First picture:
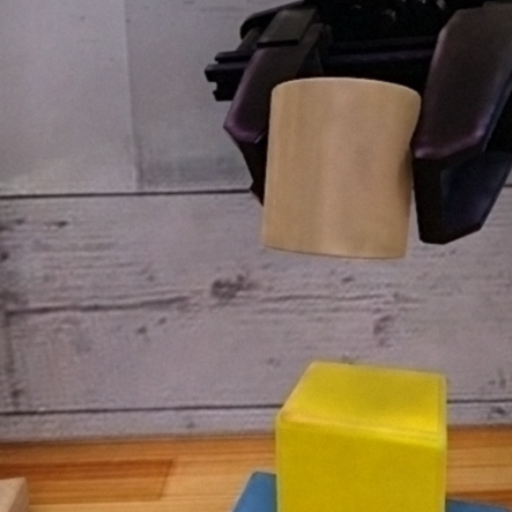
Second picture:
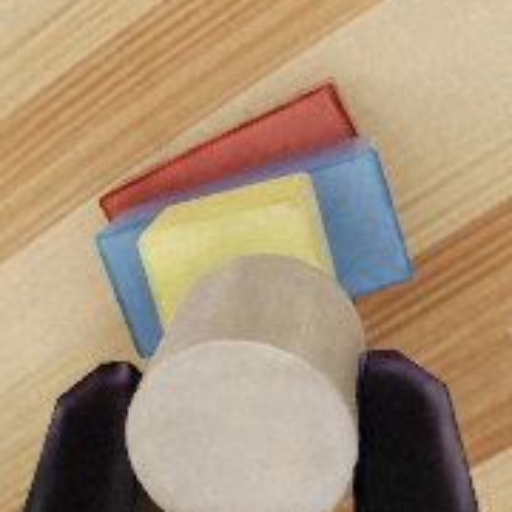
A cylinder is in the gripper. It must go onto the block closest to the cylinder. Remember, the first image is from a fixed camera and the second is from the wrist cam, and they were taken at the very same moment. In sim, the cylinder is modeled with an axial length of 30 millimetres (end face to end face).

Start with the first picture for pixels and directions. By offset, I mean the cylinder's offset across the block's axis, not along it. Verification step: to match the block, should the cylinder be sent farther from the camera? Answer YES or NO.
NO
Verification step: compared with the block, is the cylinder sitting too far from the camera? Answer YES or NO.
YES
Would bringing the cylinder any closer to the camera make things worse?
No
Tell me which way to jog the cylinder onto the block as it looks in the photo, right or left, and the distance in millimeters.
Right, 6.9 millimeters
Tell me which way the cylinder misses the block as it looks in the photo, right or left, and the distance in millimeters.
Left, 6.9 millimeters
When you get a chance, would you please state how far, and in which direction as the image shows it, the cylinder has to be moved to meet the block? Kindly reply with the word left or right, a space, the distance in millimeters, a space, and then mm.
right 6.9 mm
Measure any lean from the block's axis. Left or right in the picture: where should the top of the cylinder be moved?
Left
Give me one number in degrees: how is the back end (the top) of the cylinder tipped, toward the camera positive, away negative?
-5°
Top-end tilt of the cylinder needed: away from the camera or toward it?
The top end needs tilting 5° toward the camera.
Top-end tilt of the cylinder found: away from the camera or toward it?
The top end is tilted 5° away from the camera.
